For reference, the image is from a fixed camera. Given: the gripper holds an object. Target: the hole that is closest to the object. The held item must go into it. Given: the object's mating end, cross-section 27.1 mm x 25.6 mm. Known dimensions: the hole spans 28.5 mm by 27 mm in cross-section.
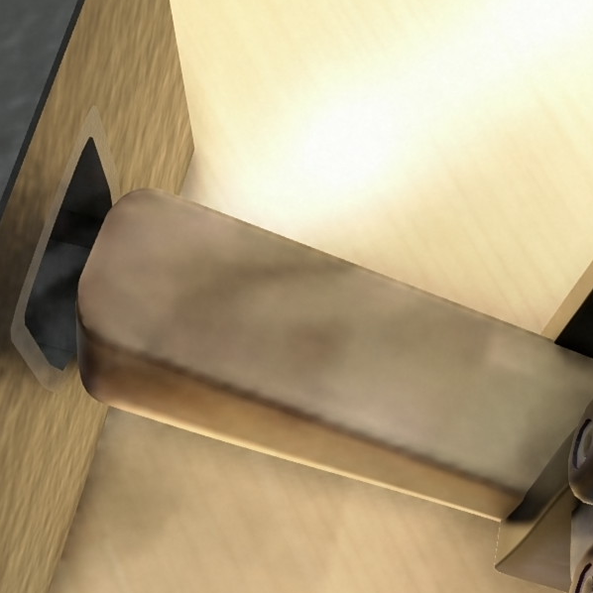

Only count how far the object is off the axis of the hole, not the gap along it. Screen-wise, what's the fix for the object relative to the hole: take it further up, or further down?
Take it further up on the screen.
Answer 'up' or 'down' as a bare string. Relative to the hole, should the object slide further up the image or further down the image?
up
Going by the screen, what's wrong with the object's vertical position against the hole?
It's low
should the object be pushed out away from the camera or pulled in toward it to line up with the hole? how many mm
pulled in toward the camera, 6.5 mm
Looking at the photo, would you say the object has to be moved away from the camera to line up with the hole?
No
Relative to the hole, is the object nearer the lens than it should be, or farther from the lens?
Farther
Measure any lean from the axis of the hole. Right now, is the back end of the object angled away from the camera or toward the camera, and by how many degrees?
Away from the camera, 3 degrees
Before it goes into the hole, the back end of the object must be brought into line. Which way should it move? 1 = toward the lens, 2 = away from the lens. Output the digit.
1
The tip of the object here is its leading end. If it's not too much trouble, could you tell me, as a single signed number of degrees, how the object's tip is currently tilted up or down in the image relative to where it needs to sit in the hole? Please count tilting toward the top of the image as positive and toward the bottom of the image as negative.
+2°
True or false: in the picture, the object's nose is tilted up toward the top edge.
True
